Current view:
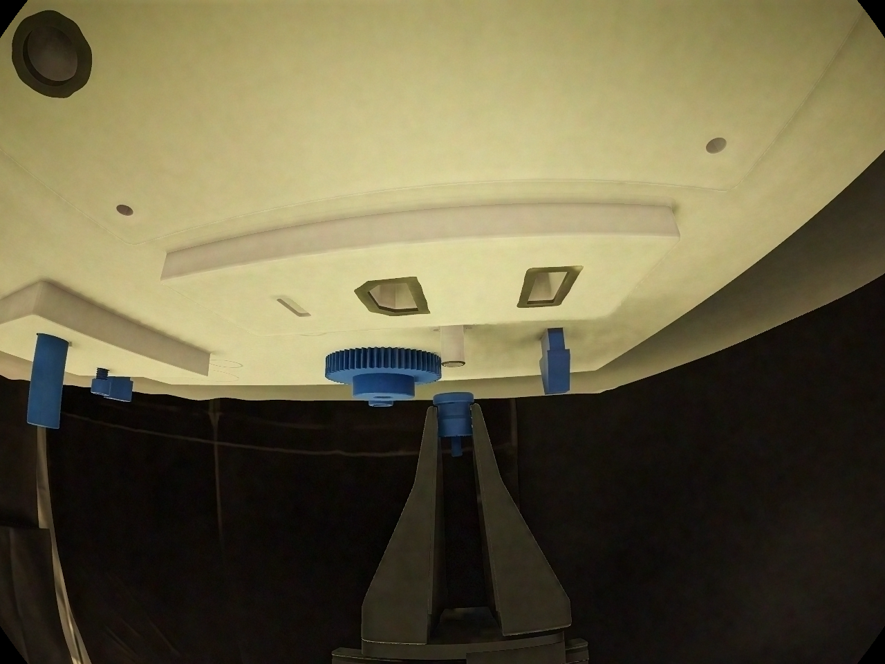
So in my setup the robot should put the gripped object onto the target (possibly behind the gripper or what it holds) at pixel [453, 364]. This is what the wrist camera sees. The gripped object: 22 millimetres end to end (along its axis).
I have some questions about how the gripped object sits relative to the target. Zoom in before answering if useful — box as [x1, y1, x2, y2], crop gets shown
[380, 350, 520, 490]
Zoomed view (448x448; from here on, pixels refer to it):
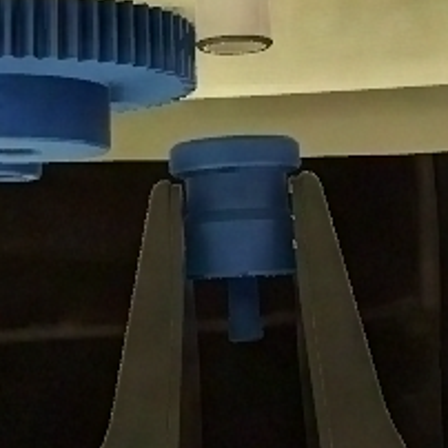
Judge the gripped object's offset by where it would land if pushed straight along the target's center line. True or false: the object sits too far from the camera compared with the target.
True
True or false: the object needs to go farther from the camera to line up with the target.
False
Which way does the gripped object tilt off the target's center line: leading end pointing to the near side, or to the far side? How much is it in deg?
1° to the far side
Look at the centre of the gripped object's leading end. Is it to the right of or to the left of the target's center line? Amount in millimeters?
1 mm left
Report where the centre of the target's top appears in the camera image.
(234, 47)
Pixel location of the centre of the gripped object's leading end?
(233, 143)
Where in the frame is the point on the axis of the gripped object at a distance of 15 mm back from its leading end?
(241, 275)
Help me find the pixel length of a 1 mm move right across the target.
9.1
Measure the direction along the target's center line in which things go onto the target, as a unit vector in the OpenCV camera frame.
[-0.03, -0.96, 0.28]
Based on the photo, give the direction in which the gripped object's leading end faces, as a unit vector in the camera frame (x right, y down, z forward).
[-0.05, -0.95, 0.30]
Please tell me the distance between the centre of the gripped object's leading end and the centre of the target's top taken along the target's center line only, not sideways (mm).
10
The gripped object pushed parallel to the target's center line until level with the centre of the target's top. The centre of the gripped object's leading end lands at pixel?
(230, 59)
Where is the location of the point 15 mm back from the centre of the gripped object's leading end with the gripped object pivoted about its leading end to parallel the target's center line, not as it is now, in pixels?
(239, 275)
